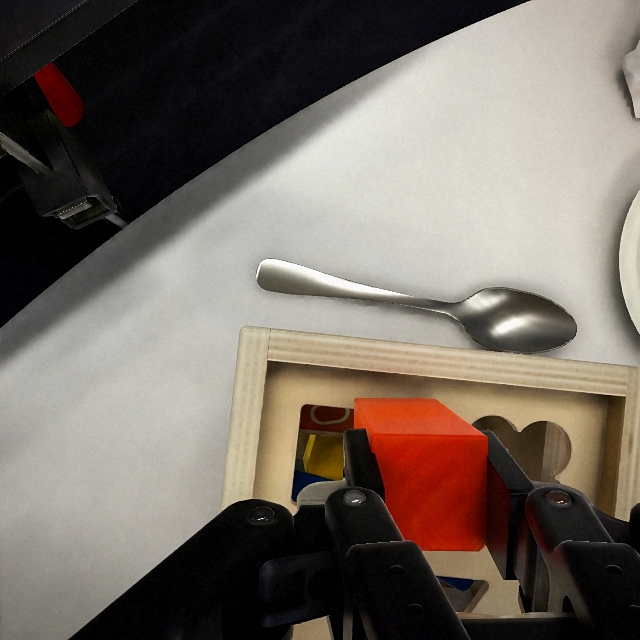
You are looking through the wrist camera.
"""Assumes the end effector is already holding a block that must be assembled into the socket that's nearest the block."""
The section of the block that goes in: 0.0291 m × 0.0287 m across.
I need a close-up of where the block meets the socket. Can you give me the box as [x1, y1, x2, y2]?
[300, 300, 620, 620]
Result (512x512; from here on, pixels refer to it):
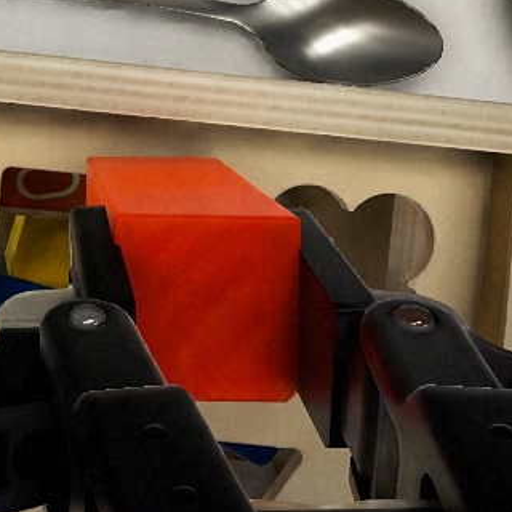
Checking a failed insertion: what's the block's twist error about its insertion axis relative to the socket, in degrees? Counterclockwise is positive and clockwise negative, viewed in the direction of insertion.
6°
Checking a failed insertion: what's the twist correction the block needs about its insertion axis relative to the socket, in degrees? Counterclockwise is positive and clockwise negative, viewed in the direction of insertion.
-6°
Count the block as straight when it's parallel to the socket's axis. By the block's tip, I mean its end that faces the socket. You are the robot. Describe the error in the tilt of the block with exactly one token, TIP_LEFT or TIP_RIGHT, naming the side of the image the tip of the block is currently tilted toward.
TIP_RIGHT
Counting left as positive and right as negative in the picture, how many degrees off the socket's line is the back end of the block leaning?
3°
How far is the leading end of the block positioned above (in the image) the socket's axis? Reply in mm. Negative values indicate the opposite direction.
6.8
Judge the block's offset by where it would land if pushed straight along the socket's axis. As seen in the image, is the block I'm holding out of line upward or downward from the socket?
upward
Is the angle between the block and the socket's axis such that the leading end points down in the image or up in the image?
up
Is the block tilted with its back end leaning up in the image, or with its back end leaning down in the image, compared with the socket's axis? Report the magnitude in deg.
2° down
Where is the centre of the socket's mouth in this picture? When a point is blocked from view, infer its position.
(73, 254)
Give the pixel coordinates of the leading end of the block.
(152, 223)
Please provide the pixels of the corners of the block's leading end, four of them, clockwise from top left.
(86, 155), (219, 156), (218, 290), (85, 290)
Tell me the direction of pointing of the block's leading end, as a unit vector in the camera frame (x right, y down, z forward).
[-0.01, -0.02, 1.00]
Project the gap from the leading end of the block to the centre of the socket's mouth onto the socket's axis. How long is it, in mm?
Hard to tell when looking along the axis: roughly 0 to 17 mm. A side view would settle it.
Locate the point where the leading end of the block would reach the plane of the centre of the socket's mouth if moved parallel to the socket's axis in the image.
(151, 222)
